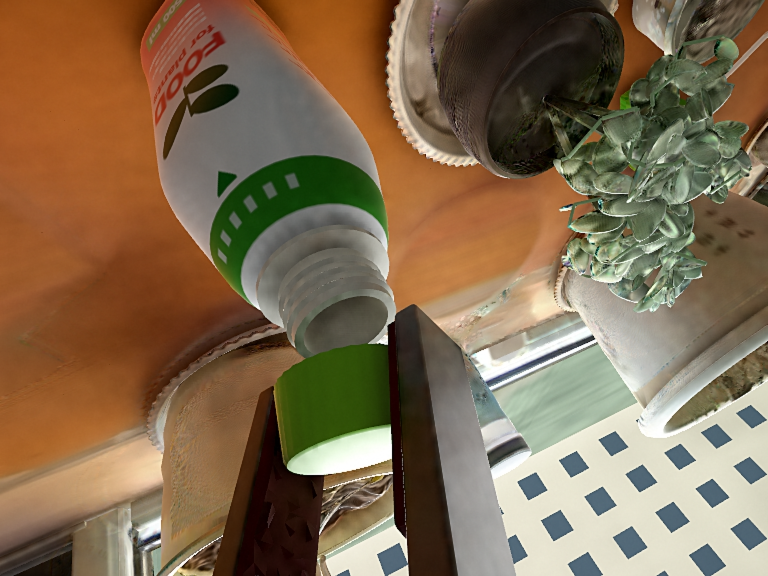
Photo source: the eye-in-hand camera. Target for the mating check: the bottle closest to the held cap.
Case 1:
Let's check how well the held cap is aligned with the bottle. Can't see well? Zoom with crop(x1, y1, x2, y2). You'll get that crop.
crop(200, 250, 430, 480)
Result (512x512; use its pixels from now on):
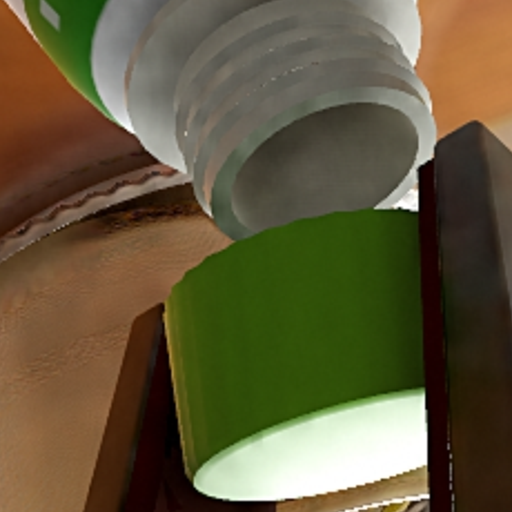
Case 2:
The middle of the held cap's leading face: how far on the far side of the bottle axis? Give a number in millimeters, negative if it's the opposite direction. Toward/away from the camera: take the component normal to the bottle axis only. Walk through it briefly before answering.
Leading end at (324, 285), bottle at (327, 173)
Gap along the axis ≈ 9.2 mm
Pushed straight on, it lands at (294, 215)
Its miss has a component of 23.7 px away from the camera
Scale that way ≈ 5.4 px/mm
Offset = 23.7 / 5.4 = 4.4 mm
Answer: 4.4
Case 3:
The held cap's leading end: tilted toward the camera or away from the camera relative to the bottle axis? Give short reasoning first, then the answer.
If it were straight, the held cap would be seen about 61° from end-on
It's seen about 68° from end-on
Its rear end leans 68 - 61 = 7° away from the camera, so its leading end points toward the camera
Answer: Toward
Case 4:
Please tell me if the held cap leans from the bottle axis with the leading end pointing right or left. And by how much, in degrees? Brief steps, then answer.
Leading end at (324, 285)
10 mm back along its center line: (345, 382)
If it were straight, that would be at (361, 372)
The difference has a component of 19.8 px left
At about 10.78 px/mm, that's 19.8 / 10.78 = 1.8 mm
Its rear end leans asin(1.8 / 10) = 10° that way, so its leading end points right
Answer: Right, 10 deg
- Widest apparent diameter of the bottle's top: 242 px
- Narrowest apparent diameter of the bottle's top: 138 px
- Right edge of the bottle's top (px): (436, 124)
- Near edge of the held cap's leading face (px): (287, 222)
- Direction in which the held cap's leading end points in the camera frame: [-0.24, -0.81, 0.54]
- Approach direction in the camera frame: [-0.40, -0.68, 0.61]
